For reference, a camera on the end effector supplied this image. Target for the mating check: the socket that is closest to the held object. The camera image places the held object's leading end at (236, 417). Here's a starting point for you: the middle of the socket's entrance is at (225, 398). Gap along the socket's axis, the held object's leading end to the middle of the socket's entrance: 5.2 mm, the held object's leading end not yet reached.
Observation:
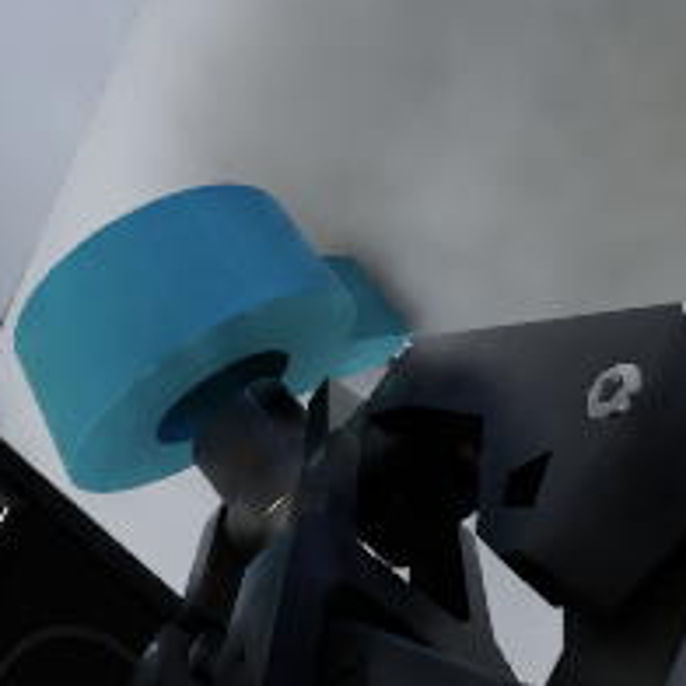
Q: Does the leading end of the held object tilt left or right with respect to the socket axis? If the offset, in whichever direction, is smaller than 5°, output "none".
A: Left

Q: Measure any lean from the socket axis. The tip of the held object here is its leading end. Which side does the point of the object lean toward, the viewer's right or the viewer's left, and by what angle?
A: The viewer's left, 8°

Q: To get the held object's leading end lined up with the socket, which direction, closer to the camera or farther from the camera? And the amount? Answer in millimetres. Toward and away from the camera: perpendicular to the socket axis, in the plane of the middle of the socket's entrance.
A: Hard to tell from this view: probably between 6.0 mm closer and 5.0 mm farther. A closer look or another angle would help.

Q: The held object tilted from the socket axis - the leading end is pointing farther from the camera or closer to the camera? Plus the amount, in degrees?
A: Farther, 4°
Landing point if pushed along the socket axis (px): (224, 398)
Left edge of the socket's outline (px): (158, 441)
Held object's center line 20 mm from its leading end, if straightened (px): (283, 498)
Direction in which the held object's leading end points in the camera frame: [-0.63, -0.58, 0.51]
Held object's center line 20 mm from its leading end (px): (293, 487)
